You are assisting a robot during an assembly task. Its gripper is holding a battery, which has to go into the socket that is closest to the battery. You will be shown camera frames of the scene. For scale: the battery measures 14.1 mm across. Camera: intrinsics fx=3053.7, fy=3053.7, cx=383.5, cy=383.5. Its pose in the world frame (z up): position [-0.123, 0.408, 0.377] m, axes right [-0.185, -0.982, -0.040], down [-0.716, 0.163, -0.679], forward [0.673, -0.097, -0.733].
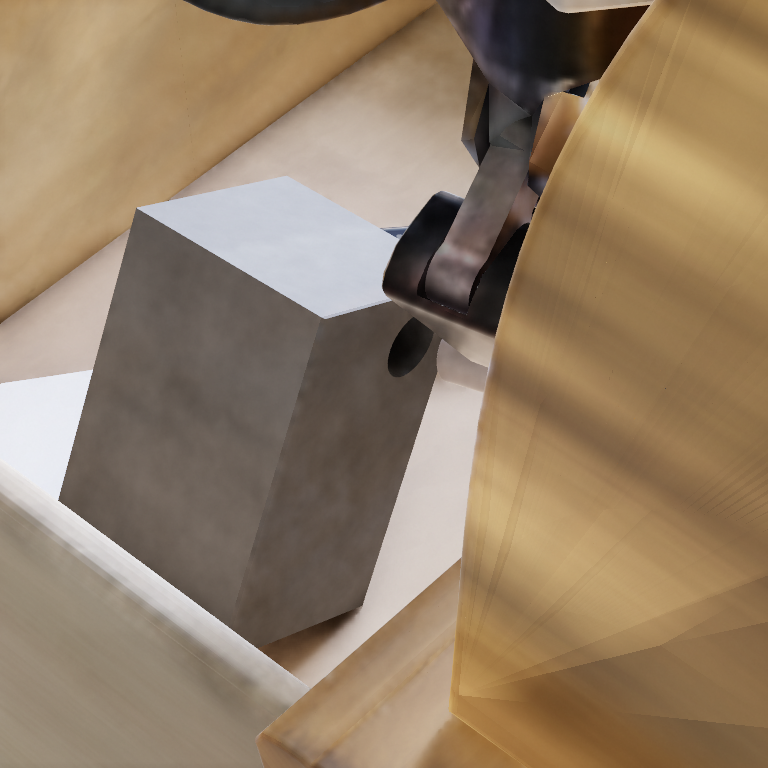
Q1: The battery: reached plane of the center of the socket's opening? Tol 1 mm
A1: no
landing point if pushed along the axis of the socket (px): (409, 326)
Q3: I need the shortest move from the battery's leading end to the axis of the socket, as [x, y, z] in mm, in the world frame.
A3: [0.1, -0.1, -6.2]
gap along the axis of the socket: 11 mm
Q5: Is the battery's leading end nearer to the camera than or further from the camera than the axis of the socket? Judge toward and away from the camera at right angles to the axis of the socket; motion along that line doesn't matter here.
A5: nearer
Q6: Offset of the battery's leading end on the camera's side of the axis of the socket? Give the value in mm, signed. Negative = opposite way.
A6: 5
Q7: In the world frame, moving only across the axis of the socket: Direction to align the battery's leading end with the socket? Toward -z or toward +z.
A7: -z
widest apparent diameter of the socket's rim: 72 px
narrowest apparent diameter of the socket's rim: 33 px
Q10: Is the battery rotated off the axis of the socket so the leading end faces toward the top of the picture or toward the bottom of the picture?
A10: down
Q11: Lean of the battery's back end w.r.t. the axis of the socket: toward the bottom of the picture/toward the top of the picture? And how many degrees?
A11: up, 12°
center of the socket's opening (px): (411, 344)
